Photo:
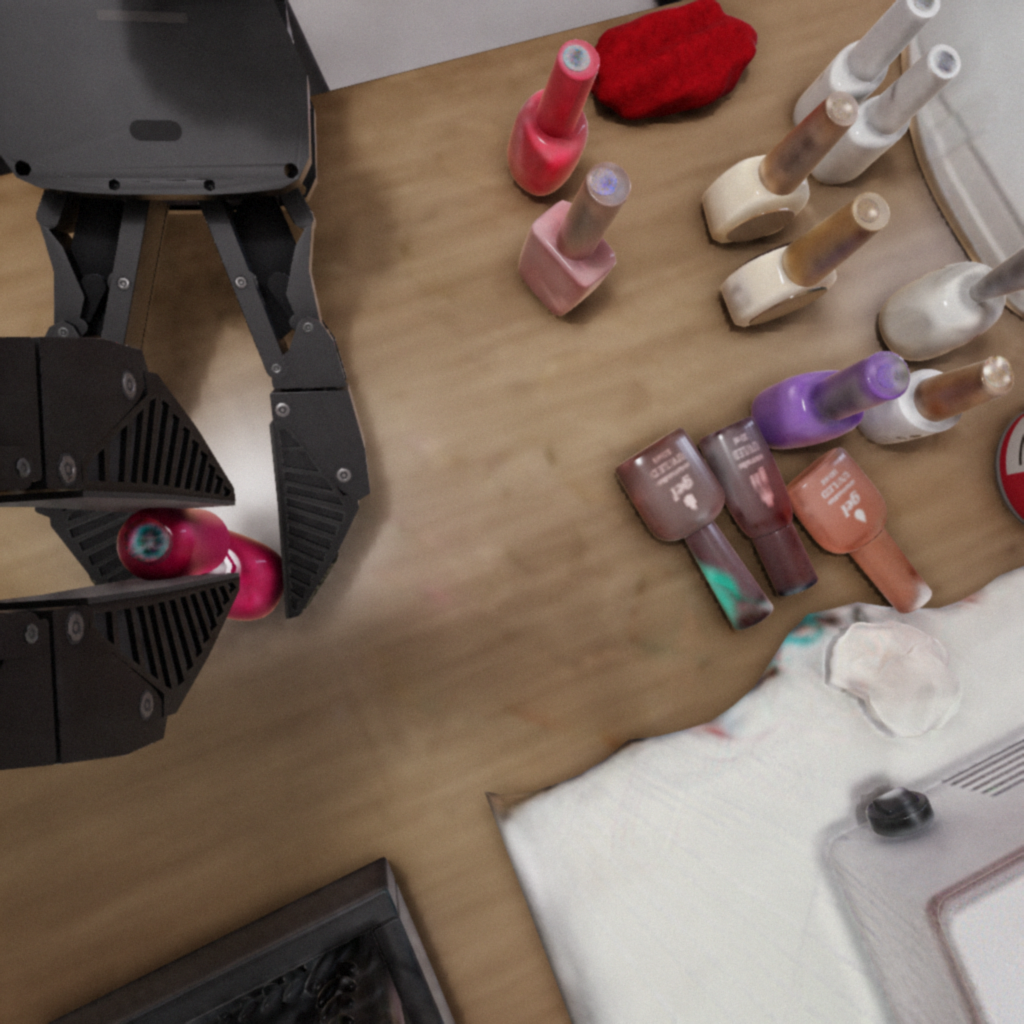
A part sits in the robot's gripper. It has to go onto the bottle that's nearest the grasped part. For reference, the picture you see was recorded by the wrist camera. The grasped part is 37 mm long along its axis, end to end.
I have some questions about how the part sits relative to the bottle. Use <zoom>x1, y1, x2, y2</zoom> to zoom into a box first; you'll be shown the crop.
<zoom>140, 470, 280, 610</zoom>
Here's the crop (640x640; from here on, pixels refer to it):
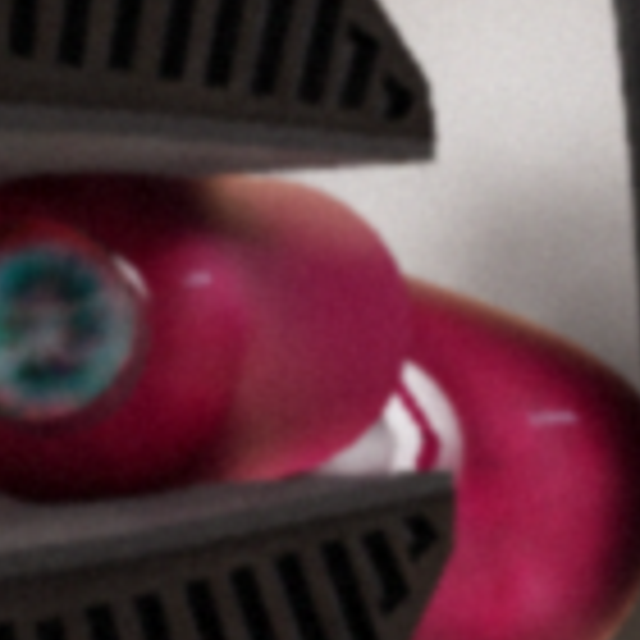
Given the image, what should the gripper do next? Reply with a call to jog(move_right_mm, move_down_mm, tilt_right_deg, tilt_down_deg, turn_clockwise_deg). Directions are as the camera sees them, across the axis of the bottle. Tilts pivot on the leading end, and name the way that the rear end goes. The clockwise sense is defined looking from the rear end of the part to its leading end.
jog(-2.1, 6.3, 5, -5, 0)
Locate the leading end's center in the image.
(259, 327)
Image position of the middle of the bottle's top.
(316, 452)
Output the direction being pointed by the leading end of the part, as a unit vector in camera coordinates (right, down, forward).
[-0.09, 0.02, 1.00]
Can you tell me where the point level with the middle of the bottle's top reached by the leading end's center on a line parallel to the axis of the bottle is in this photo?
(352, 359)
